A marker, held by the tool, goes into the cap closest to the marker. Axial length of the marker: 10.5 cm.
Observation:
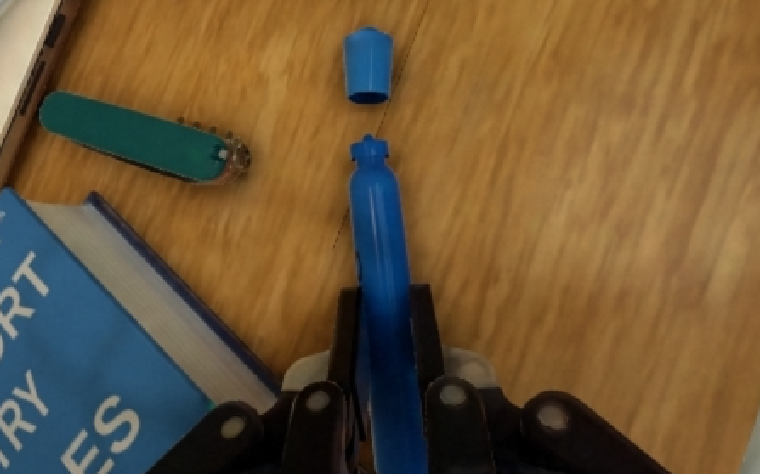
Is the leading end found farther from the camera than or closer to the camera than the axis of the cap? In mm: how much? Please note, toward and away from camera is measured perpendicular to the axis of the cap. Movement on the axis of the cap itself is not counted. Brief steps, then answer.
Leading end at (367, 133), cap at (368, 98)
Gap along the axis ≈ 14.8 mm
Pushed straight in, it lands at (367, 91)
Its miss has a component of 6.9 px closer to the camera
Scale that way ≈ 0.9 px/mm
Offset = 6.9 / 0.9 = 7.7 mm
Answer: closer, 7.7 mm
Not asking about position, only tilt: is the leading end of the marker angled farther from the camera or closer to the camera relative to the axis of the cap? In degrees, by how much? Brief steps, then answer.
If it were straight, the marker would be seen about 77° from end-on
It's seen about 78° from end-on
Its tail end leans 78 - 77 = 1° farther from the camera, so its leading end points closer to the camera
Answer: closer, 1°
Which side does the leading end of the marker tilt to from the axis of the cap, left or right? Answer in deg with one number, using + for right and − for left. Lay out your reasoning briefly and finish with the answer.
Leading end at (367, 133)
50 mm back along its center line: (384, 285)
If it were straight, that would be at (366, 286)
The difference has a component of 17.9 px right
At about 3.12 px/mm, that's 17.9 / 3.12 = 5.7 mm
Its tail end leans asin(5.7 / 50) = 7° that way, so its leading end points left
Answer: -7
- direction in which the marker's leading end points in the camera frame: [-0.11, -0.99, 0.11]
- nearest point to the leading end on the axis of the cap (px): (367, 138)
